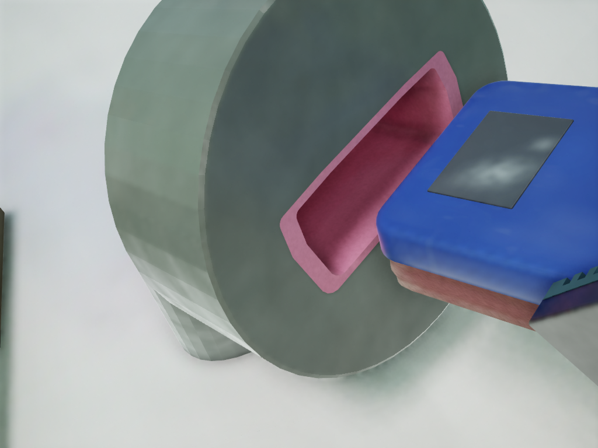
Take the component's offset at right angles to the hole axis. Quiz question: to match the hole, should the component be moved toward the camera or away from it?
Toward it
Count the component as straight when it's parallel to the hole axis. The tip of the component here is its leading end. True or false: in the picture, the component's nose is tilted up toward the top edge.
False
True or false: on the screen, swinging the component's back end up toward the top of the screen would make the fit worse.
True
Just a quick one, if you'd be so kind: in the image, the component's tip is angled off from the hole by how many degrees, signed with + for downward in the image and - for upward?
+2°
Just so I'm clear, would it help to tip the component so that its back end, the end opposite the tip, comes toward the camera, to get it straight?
Yes
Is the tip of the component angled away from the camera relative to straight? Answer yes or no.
no
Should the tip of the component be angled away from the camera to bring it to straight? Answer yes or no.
yes
